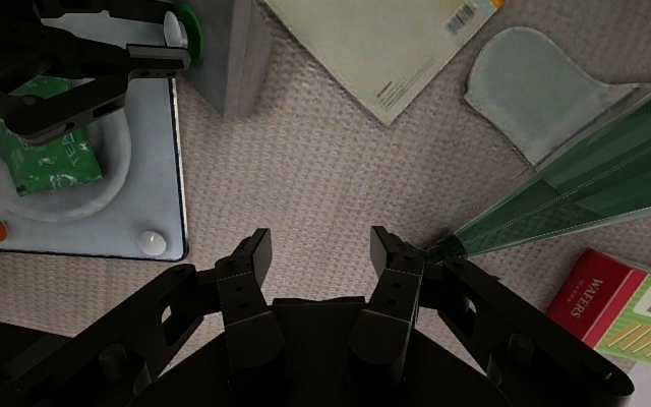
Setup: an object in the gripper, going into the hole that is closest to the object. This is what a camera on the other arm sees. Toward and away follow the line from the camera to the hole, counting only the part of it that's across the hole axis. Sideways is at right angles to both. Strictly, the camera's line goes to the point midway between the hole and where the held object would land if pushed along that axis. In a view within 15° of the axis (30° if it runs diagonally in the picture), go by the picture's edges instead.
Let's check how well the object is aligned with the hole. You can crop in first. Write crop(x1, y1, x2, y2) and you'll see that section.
crop(130, 0, 240, 110)
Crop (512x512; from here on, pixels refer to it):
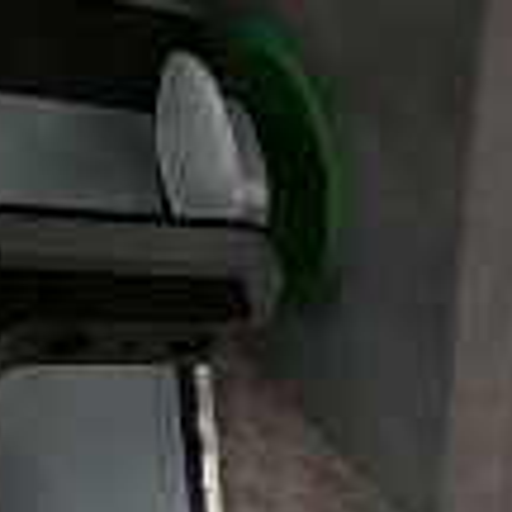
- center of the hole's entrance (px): [276, 167]
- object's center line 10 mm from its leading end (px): [174, 165]
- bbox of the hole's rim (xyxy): [225, 48, 329, 276]
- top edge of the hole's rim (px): [252, 48]
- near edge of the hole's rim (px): [325, 169]
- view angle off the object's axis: 72°
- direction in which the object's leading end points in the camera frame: [0.72, -0.28, 0.63]
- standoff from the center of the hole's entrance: 4.4 mm
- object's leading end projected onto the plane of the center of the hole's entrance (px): [271, 174]
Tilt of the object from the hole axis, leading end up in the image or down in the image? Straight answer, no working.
down
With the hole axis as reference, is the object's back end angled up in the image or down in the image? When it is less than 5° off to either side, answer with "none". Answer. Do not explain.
none
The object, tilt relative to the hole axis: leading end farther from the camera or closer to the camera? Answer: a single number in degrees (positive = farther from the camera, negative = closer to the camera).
-7
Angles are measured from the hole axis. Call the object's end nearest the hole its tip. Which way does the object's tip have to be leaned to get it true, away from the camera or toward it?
Away
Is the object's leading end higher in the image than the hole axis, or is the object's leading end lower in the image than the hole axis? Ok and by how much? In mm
lower, 1.1 mm
